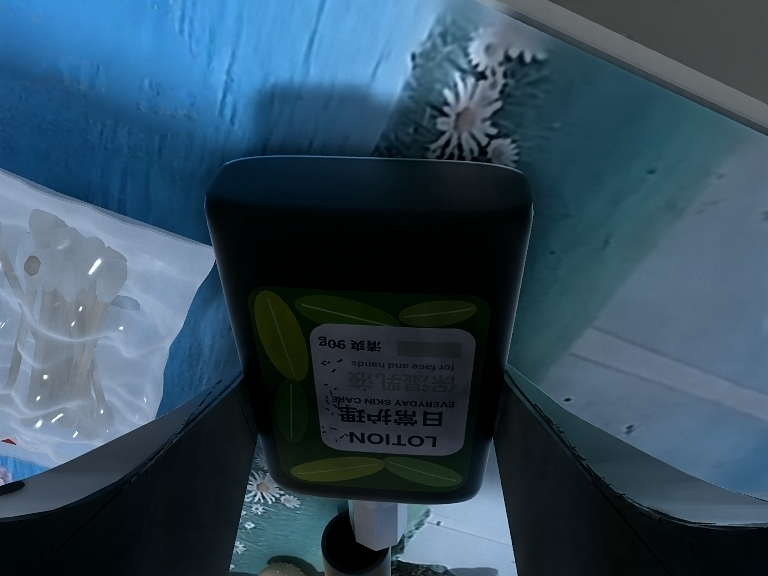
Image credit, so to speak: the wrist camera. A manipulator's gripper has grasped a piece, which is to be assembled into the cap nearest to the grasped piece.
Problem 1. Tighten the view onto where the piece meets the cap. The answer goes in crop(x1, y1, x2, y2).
crop(280, 366, 490, 576)
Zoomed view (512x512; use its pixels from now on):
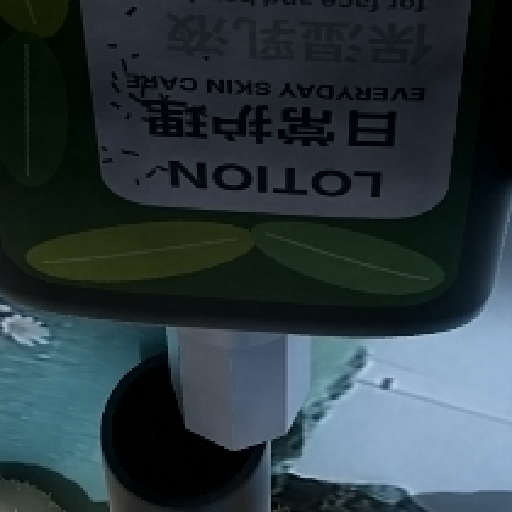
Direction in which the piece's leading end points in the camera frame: [0.01, 0.77, 0.64]
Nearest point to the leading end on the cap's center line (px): [181, 385]
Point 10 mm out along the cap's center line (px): [181, 383]
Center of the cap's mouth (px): [184, 425]
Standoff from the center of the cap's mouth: 9.4 mm
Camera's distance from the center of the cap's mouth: 20.4 cm
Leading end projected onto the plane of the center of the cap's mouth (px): [241, 424]
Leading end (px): [240, 384]
